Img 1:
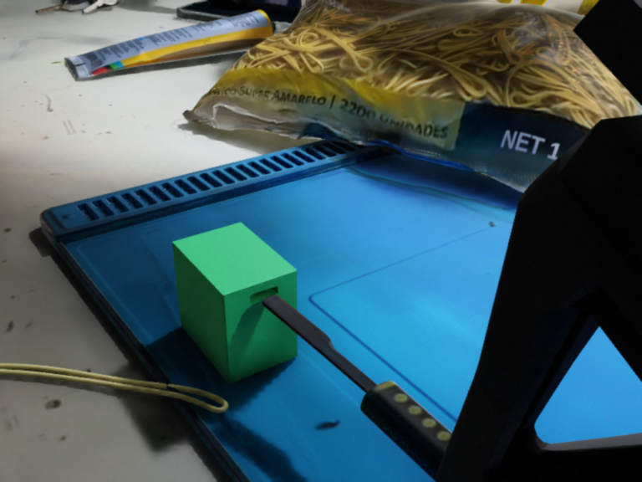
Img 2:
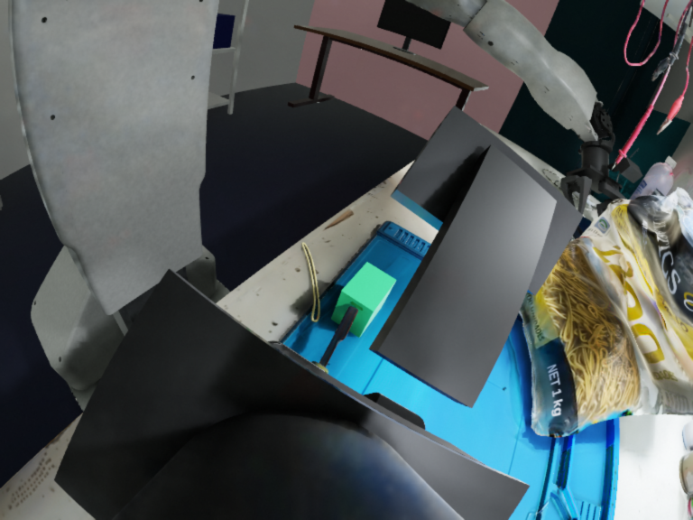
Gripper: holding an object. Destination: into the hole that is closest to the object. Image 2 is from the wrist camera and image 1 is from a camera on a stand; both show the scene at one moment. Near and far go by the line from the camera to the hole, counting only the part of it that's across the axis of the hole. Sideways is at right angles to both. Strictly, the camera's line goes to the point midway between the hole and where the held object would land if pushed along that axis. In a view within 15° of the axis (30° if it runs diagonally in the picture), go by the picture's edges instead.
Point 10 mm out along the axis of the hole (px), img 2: (348, 315)
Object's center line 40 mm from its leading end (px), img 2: (324, 360)
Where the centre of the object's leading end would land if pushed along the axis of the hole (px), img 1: (263, 293)
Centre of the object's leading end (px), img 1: (267, 297)

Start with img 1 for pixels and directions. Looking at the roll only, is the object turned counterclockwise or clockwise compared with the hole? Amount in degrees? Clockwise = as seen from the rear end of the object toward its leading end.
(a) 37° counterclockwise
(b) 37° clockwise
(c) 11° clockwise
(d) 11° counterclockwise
c
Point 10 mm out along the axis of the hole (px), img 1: (282, 311)
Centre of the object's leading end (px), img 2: (354, 307)

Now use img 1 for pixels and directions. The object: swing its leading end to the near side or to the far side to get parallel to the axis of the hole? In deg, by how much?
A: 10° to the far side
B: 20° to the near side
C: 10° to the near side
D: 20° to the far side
A

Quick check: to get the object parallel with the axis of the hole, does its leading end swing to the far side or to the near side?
Far side
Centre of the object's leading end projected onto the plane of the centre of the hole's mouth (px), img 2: (356, 305)
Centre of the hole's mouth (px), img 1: (264, 294)

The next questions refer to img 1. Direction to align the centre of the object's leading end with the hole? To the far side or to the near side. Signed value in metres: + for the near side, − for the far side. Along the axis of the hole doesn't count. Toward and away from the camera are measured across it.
-0.0004
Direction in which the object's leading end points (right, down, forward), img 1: [-0.64, -0.49, 0.59]
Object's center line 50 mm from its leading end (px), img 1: (392, 409)
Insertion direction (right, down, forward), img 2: [0.51, -0.51, 0.70]
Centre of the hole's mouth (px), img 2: (356, 305)
